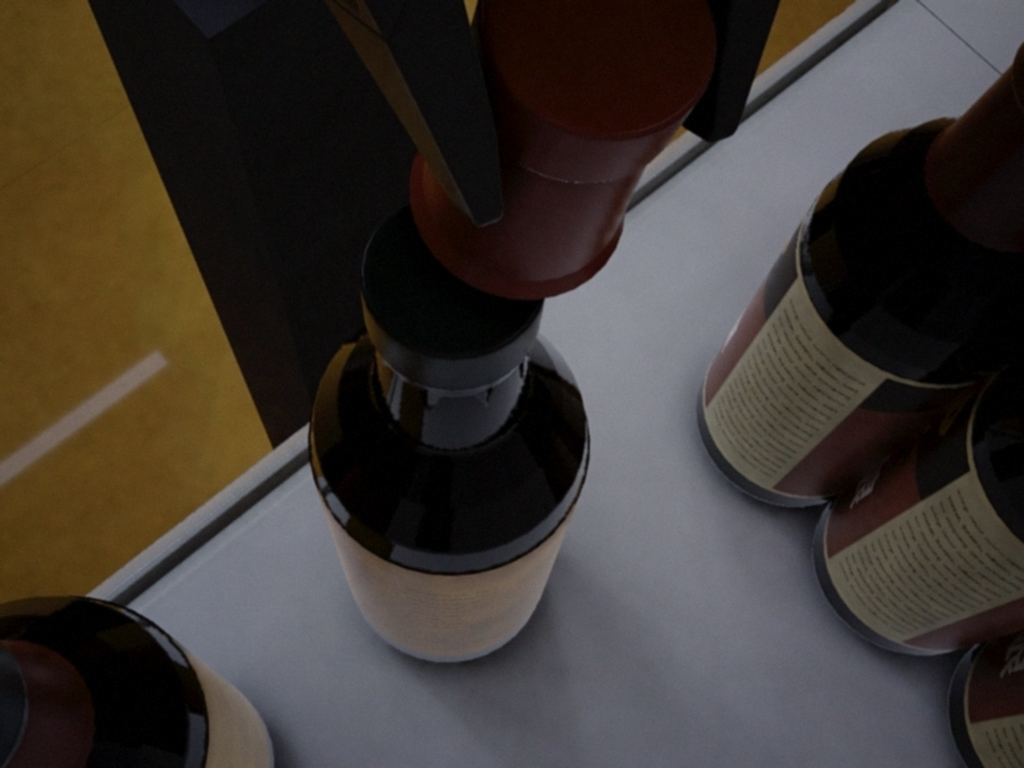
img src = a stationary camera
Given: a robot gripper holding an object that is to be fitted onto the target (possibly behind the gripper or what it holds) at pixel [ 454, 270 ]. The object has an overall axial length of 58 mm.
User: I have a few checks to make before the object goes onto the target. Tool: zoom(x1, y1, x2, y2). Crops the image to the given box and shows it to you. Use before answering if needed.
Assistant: zoom(270, 0, 800, 530)
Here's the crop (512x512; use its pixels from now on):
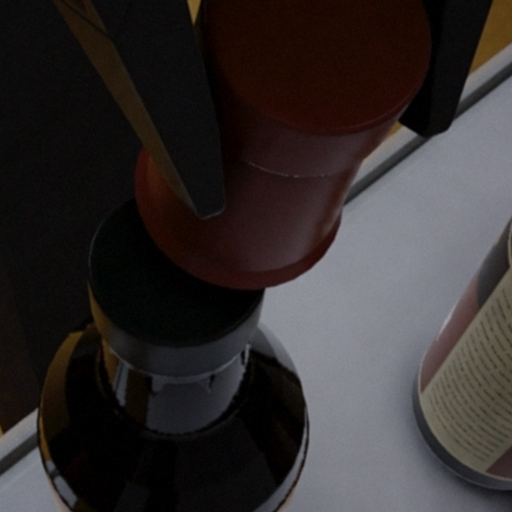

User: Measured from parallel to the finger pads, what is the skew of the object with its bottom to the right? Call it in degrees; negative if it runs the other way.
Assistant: 0

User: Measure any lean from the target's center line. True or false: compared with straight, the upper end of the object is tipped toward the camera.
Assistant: True

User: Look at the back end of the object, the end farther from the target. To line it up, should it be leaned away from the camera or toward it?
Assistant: Away

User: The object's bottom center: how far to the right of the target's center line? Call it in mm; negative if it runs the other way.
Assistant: +10

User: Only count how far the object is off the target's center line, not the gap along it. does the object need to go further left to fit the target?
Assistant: yes

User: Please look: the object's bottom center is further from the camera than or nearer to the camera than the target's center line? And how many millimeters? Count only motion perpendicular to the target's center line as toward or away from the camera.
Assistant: 12 mm further

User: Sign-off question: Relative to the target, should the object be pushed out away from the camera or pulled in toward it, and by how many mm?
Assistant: In toward the camera, 12 mm

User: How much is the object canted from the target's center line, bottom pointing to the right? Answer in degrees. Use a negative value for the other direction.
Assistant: -8

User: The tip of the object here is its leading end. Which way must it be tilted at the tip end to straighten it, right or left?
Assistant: right

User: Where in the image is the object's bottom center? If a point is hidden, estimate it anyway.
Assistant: (240, 189)

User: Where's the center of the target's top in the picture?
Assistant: (177, 261)

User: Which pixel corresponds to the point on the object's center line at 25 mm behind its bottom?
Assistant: (270, 131)

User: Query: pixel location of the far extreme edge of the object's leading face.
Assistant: (249, 93)

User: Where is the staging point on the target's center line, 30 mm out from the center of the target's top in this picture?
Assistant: (180, 181)

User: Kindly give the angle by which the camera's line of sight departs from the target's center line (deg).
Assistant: 25

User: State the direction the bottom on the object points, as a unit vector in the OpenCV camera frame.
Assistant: [-0.19, 0.24, 0.95]

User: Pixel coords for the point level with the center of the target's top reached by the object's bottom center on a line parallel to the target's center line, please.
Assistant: (238, 208)

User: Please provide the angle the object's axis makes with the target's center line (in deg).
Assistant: 10
